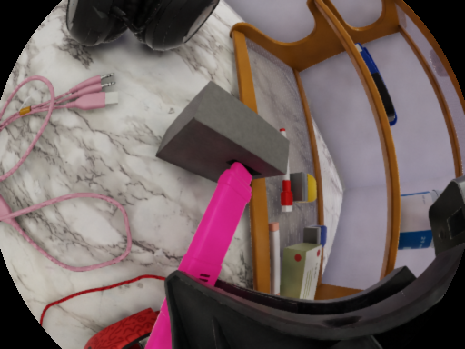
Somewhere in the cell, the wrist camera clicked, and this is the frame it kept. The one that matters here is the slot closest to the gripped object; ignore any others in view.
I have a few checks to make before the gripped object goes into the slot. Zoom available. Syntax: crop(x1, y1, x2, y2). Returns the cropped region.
crop(110, 130, 310, 330)
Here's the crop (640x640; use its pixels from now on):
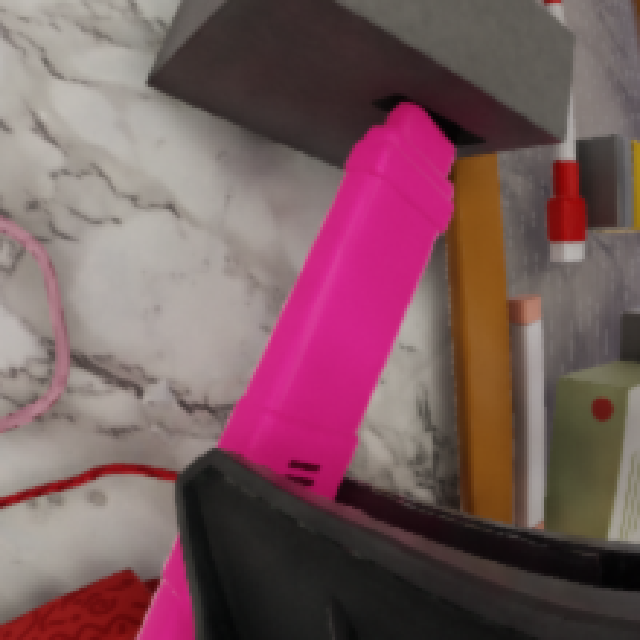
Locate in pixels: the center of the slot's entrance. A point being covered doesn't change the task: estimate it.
[430, 122]
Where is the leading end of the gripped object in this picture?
[428, 124]
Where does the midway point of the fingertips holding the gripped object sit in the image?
[302, 458]
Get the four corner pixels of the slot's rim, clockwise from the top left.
[368, 102], [399, 92], [488, 141], [455, 147]
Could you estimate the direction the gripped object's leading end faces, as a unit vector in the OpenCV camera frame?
[0.37, -0.83, 0.41]
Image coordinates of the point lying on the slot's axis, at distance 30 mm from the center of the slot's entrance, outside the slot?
[402, 255]
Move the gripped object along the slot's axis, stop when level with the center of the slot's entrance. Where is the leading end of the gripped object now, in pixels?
[429, 117]
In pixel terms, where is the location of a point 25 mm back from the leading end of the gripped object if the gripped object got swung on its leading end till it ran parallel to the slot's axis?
[404, 237]
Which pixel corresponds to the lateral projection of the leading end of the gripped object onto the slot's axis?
[429, 129]
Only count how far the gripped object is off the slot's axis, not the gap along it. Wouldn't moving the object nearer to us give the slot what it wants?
No
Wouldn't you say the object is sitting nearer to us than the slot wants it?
Yes
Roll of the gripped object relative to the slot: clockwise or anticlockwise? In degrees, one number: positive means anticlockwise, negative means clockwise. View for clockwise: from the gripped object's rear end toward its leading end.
-13
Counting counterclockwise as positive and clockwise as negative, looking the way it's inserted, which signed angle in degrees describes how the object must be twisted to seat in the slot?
13°
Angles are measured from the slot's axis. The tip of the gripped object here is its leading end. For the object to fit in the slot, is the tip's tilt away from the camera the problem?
Yes
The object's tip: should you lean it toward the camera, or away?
toward
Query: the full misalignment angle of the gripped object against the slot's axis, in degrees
12
